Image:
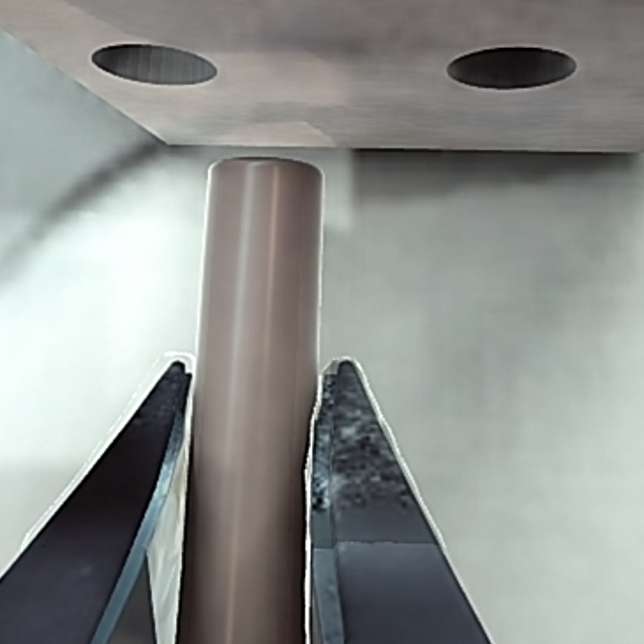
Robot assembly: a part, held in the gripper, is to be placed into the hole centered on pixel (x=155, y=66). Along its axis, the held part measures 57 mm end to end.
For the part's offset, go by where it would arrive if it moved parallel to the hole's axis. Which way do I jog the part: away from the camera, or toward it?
away
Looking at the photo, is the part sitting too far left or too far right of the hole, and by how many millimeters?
Too far right, 12.9 mm
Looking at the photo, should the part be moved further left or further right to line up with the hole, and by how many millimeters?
Further left, 12.9 mm
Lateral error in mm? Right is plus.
12.9 mm
